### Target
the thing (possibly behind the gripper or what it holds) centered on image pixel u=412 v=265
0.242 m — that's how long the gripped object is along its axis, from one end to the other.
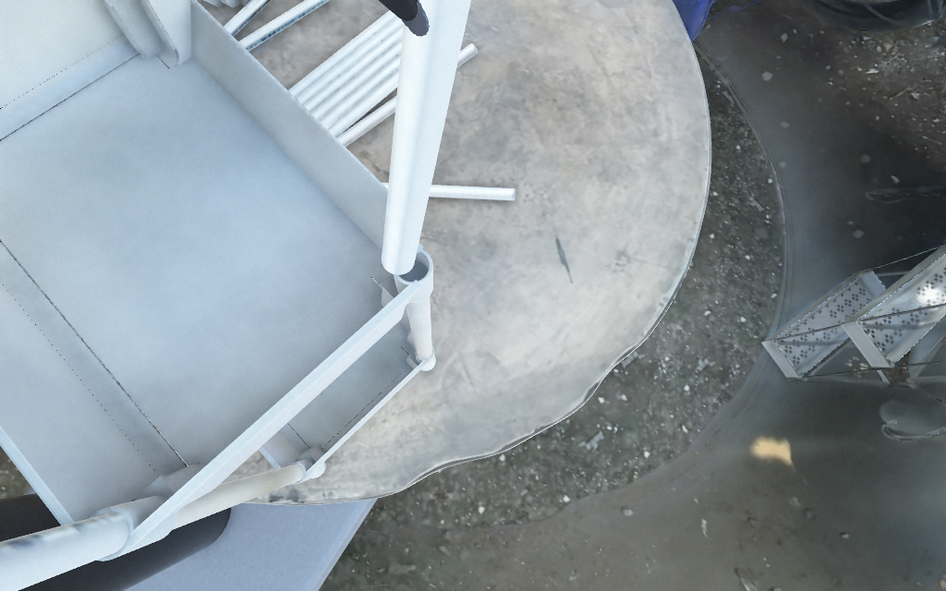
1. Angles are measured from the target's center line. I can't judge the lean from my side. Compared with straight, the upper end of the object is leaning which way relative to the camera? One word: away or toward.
away
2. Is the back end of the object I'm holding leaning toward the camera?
No.
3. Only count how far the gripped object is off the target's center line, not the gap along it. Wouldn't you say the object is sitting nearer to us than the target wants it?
No
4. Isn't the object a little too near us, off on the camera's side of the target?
No
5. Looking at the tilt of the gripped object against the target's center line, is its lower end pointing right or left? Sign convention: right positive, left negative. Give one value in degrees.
-10
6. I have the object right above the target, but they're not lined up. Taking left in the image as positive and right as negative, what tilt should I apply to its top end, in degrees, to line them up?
10°
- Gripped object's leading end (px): (397, 260)
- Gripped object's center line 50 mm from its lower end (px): (409, 189)
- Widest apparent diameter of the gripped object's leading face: 33 px
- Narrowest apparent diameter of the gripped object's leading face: 28 px
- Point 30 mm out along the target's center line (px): (408, 240)
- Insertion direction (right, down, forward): [-0.07, 0.26, 0.96]
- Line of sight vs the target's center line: 19°
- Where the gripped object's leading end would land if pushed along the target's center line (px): (398, 263)
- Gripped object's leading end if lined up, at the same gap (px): (411, 262)
